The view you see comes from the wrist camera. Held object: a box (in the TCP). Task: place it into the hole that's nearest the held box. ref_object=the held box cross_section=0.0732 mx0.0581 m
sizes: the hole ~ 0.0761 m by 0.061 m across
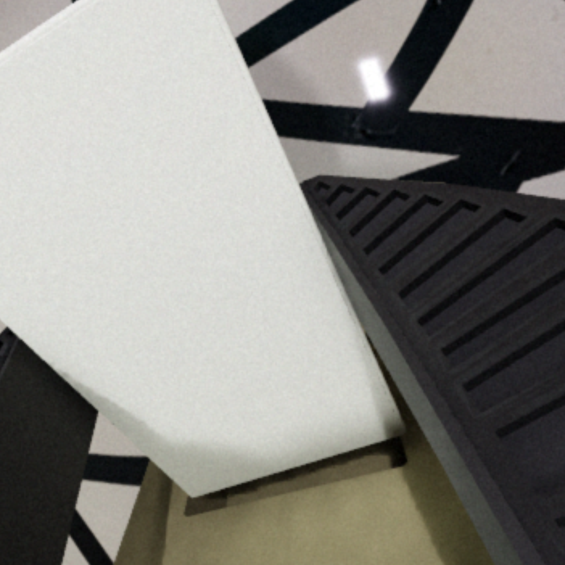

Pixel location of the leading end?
(264, 357)
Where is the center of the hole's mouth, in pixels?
(284, 392)
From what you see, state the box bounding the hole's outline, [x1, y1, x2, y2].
[182, 300, 408, 517]
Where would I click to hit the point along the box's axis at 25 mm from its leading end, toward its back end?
(232, 306)
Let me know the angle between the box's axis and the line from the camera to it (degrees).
42
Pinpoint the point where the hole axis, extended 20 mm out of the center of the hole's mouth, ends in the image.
(254, 344)
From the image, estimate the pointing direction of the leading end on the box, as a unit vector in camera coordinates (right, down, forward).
[0.49, 0.72, 0.50]
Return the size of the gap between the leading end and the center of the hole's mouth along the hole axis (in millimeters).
14.3
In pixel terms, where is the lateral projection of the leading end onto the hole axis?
(263, 358)
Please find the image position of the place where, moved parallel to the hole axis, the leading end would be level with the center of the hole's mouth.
(286, 391)
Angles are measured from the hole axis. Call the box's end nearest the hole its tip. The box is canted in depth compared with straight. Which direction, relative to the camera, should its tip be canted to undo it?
Toward the camera
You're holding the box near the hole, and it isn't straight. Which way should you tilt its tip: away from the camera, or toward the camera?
toward
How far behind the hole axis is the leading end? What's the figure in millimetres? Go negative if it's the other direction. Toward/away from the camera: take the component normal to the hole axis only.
-0.1
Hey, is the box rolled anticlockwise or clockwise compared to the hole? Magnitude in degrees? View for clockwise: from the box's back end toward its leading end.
7° anticlockwise
